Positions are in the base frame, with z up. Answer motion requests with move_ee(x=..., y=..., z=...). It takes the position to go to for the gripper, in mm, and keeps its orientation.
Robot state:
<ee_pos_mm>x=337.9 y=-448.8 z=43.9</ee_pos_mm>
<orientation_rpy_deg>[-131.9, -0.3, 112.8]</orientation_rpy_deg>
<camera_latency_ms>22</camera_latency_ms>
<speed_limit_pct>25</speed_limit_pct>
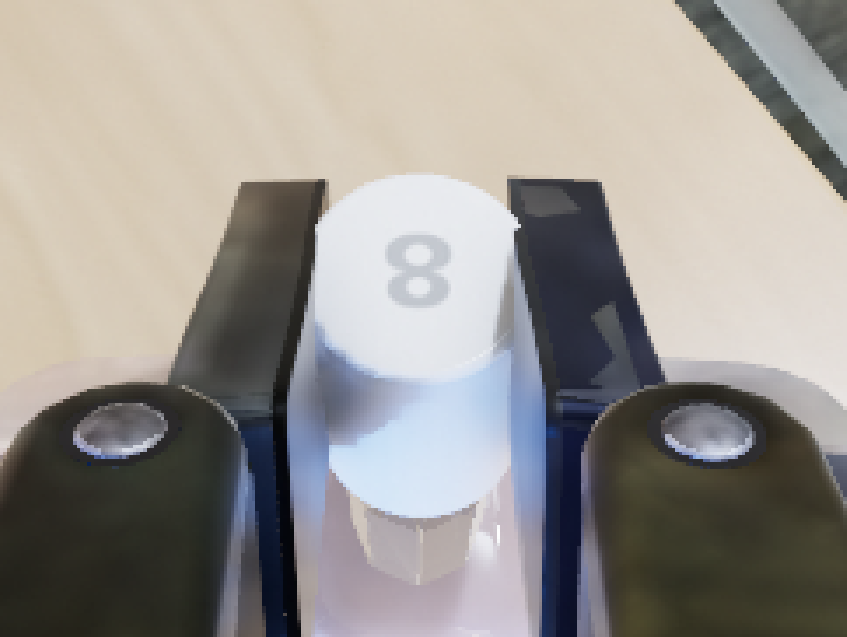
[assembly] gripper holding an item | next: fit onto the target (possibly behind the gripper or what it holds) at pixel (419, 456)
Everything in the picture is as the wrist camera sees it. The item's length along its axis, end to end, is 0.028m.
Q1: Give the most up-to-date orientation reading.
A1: [-131.9, -0.3, 112.8]

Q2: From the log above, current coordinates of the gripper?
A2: x=337.9 y=-448.8 z=43.9

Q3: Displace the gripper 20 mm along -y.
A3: move_ee(x=337.9, y=-468.8, z=43.9)
